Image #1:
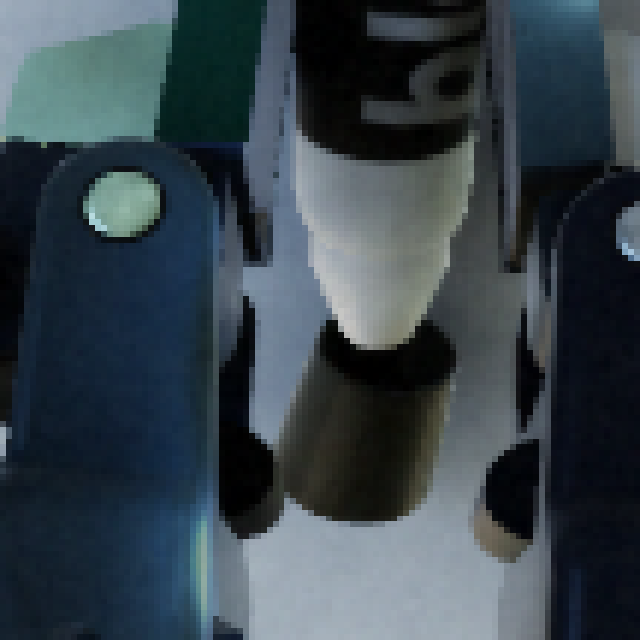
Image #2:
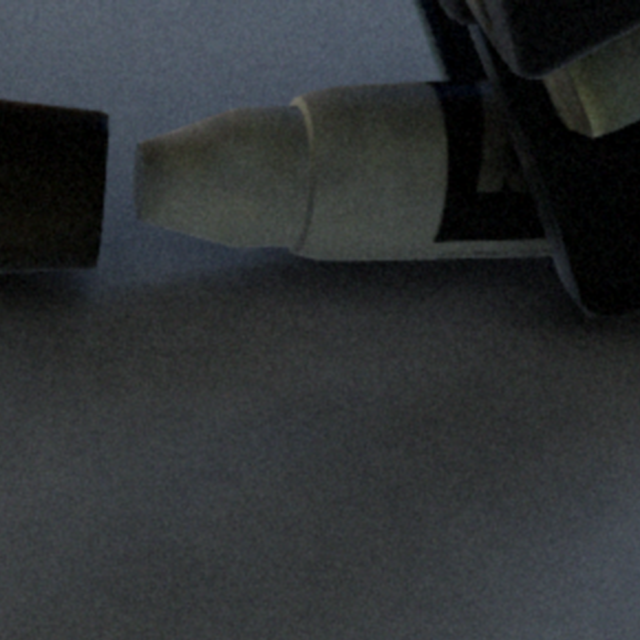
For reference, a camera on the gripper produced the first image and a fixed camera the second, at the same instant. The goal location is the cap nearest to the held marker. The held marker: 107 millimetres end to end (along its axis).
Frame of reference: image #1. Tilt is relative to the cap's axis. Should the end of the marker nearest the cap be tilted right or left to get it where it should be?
left
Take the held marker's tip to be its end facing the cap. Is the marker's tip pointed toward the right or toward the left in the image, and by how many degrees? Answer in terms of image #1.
Toward the right, 9°
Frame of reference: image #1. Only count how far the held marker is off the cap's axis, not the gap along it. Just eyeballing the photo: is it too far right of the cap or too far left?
It's too far left.
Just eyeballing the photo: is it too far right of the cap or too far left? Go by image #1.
It's too far left.
